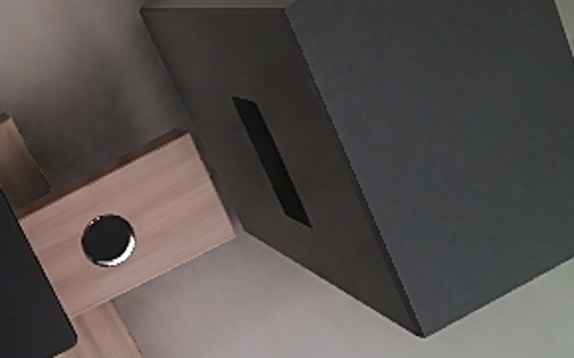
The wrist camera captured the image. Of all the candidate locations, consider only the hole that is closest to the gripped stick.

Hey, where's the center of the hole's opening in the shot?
(271, 162)
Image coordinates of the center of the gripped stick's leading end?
(207, 180)
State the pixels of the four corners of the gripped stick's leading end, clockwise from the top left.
(178, 126), (190, 130), (238, 236), (224, 227)
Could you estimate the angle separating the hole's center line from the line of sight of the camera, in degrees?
74
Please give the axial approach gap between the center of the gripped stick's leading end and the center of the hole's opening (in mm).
6
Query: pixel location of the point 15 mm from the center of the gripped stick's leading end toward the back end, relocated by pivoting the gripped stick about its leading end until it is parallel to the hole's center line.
(119, 231)
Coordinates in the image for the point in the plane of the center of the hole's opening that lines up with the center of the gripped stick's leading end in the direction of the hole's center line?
(241, 161)
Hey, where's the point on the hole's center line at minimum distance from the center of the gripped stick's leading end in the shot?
(234, 183)
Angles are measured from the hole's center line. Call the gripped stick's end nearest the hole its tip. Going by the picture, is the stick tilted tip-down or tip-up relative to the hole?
tip-down
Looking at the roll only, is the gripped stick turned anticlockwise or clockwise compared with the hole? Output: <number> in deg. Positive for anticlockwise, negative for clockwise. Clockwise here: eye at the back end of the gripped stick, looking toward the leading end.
4
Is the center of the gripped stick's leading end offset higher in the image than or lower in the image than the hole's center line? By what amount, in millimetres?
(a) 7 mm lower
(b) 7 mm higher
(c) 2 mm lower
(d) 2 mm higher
d
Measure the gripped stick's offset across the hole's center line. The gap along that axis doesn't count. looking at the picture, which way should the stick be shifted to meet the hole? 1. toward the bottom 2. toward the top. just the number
1
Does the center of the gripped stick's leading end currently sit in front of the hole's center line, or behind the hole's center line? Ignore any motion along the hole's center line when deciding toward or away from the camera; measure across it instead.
Behind
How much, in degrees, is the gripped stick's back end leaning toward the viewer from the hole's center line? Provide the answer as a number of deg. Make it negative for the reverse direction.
-2
